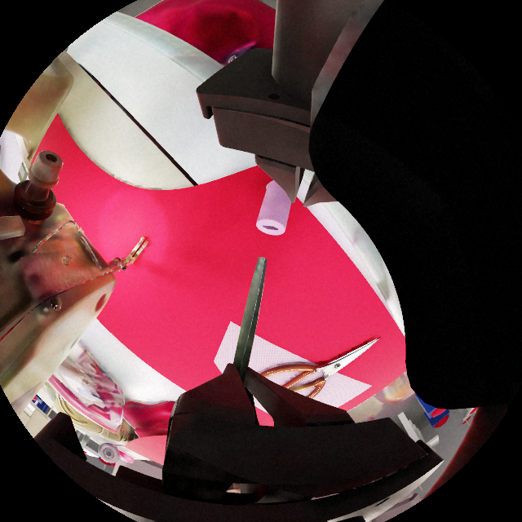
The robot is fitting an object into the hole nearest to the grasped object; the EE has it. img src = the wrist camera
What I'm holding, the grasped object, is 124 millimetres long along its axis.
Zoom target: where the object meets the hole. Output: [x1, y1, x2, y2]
[210, 220, 310, 320]
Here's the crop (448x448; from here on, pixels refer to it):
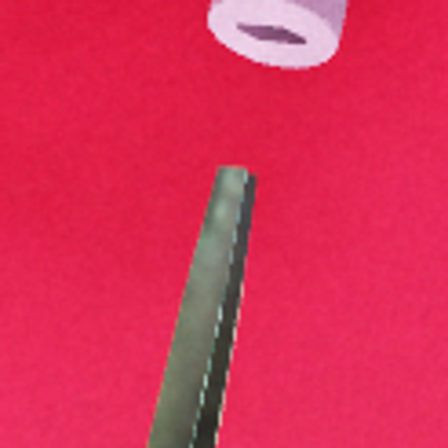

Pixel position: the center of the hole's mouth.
[272, 34]

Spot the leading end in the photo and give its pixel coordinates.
[238, 170]

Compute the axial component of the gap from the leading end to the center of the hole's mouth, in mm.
24 mm

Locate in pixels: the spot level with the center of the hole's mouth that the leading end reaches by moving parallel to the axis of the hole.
[270, 47]

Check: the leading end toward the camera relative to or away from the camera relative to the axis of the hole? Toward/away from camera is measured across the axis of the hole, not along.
away

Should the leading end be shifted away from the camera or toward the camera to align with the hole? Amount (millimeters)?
toward, 5 mm

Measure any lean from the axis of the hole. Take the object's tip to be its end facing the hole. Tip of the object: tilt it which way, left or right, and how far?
2° to the right

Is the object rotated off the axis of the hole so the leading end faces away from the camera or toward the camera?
away

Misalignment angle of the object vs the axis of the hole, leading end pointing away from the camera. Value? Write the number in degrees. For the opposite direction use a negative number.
+14
